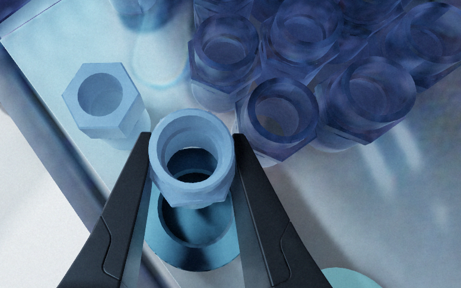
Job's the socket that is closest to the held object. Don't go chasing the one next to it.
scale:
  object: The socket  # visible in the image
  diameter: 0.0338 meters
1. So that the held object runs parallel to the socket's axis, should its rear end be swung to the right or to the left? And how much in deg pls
1 degree left
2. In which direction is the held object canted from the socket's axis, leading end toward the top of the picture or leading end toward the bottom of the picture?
Down
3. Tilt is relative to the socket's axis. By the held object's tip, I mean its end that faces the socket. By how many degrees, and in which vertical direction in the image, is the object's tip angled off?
2° down
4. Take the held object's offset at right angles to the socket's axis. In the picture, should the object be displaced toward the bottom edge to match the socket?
Yes
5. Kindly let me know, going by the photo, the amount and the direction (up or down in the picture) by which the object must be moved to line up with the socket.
Down, 14.5 mm
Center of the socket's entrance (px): x=195, y=207
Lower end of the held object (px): x=192, y=173
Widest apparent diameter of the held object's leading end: 70 px
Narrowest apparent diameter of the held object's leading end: 68 px
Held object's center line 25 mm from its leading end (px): x=192, y=164
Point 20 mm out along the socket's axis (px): x=194, y=206
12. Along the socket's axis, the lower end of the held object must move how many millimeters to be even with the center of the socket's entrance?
Unclear from nearly end-on: about 0 to 13 mm. A look from the side would settle it.
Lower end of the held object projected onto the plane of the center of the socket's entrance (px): x=192, y=173
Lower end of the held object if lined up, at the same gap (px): x=195, y=207
